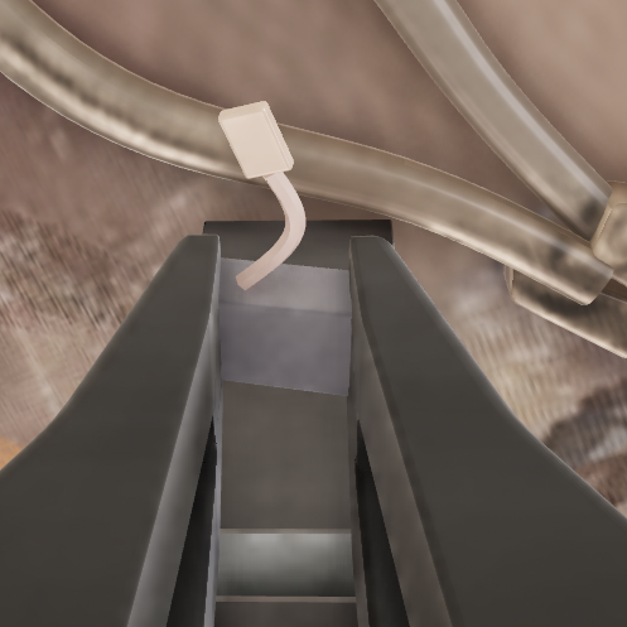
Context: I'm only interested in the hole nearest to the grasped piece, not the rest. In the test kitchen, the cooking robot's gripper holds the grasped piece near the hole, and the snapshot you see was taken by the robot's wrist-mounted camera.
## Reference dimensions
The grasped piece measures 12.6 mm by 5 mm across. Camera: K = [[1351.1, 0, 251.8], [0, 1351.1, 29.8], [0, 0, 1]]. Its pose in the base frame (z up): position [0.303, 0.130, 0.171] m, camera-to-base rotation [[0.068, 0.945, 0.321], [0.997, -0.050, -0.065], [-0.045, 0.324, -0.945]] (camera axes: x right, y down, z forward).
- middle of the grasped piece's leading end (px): (285, 367)
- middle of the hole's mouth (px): (294, 564)
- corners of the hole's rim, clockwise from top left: (212, 533), (379, 534), (383, 596), (205, 595)
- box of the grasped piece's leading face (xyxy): [210, 337, 360, 398]
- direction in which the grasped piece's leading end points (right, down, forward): [0.04, 0.81, 0.58]
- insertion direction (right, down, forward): [0.03, 0.95, 0.32]
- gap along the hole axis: 21.0 mm
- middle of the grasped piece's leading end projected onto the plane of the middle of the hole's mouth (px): (291, 566)
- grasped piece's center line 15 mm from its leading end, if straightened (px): (281, 210)
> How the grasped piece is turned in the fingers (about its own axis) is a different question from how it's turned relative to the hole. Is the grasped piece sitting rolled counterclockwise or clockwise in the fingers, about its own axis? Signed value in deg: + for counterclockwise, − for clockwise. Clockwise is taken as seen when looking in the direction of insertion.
-9
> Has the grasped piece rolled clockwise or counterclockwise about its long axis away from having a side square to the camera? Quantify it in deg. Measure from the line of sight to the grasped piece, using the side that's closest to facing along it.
11° clockwise
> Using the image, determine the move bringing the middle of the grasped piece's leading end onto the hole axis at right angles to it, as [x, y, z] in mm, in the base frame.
[0.0, 0.3, -0.3]
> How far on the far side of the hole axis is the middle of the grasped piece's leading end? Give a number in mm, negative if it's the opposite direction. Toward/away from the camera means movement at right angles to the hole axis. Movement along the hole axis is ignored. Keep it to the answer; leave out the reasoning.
-0.3
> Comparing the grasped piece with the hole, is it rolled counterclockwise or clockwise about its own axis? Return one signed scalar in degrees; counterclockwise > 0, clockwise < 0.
-8
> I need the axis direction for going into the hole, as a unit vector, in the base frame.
[1.00, -0.03, 0.00]
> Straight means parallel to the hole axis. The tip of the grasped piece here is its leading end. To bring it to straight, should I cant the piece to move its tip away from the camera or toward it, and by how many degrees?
Tip toward the camera, 17°
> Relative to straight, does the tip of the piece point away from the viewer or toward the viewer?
away
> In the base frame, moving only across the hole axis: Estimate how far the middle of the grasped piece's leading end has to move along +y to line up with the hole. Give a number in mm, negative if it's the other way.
0.3
